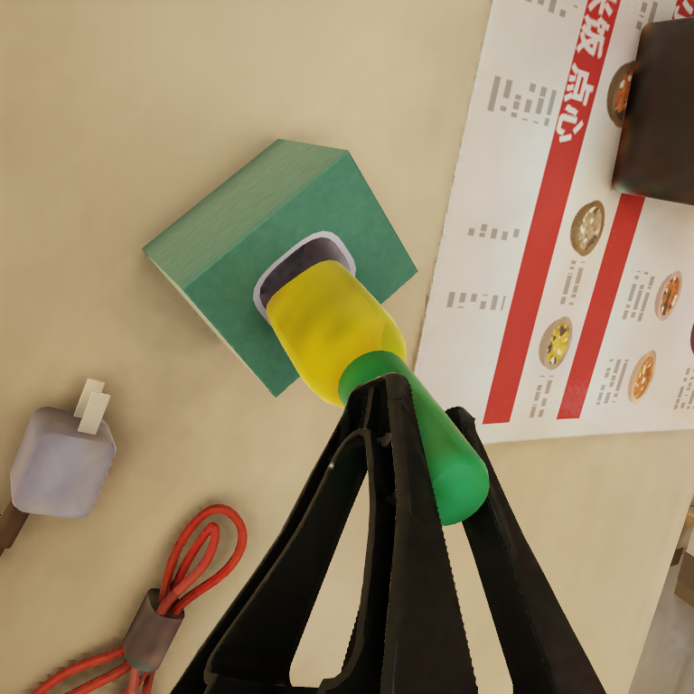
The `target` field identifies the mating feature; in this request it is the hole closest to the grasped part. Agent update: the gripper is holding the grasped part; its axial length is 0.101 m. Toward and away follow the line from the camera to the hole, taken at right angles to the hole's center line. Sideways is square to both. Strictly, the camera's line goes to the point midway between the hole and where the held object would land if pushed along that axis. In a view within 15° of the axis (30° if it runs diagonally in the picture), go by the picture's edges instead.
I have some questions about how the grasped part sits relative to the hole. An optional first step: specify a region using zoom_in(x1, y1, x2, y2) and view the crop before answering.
zoom_in(240, 160, 520, 440)
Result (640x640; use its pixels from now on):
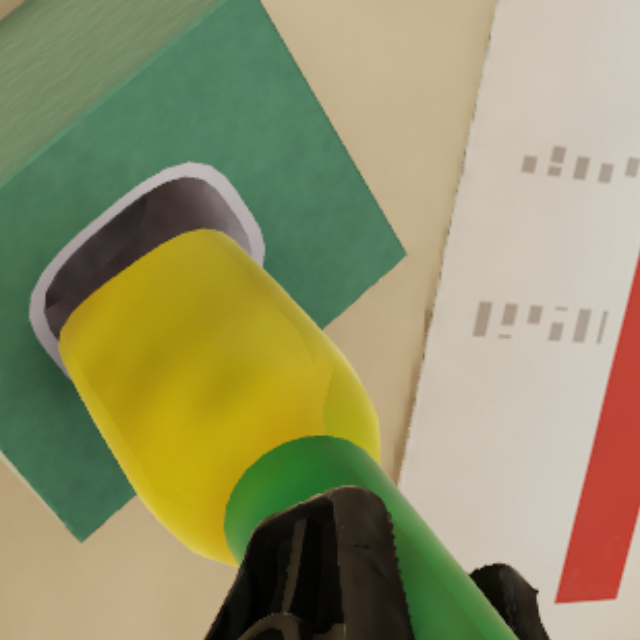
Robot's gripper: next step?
Swing the grasped part's tail end 10 degrees toward the top of the picture and 3 degrees further from the camera, pivoting on its leading end. Move the grasped part 4 mm toward the top of the picture. Then guide it straight in.
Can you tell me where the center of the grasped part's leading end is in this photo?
[159, 316]
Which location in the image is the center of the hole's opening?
[150, 281]
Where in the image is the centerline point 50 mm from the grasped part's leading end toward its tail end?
[288, 488]
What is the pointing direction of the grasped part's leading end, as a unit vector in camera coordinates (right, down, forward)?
[-0.33, -0.44, 0.84]
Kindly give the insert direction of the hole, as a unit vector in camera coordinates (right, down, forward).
[-0.46, -0.33, 0.82]
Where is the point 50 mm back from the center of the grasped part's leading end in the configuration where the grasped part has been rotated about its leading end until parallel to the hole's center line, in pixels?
[349, 437]
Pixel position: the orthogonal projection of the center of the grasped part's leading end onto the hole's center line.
[175, 295]
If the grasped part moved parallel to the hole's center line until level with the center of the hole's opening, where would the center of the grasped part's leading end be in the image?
[135, 301]
